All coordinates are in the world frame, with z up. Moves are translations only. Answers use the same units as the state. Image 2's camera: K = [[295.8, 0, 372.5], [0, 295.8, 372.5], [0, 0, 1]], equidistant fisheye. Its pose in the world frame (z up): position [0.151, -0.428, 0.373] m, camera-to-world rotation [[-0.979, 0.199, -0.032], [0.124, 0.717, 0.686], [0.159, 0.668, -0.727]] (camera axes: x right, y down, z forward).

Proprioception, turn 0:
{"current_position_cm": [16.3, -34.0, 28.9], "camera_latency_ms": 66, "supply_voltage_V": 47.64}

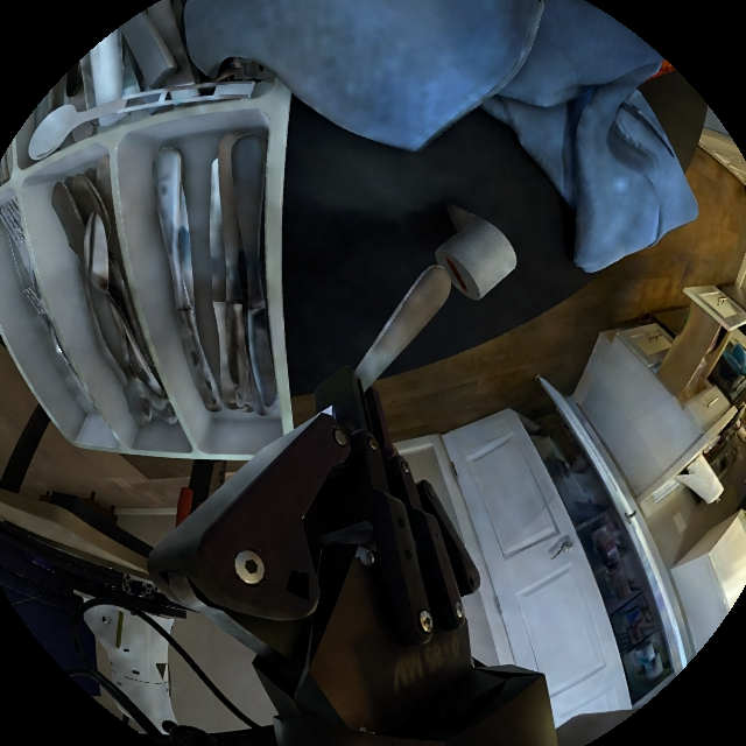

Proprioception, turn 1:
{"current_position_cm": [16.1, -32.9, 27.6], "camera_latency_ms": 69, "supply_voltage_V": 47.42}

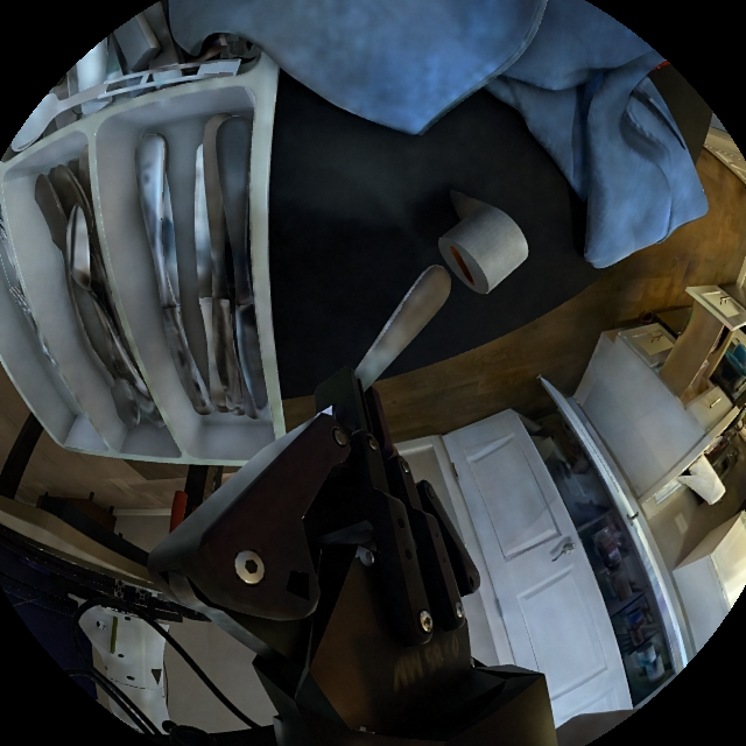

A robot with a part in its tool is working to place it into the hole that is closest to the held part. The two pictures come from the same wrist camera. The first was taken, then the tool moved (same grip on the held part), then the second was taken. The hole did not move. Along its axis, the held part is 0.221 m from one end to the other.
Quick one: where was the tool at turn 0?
[16.3, -34.0, 28.9]
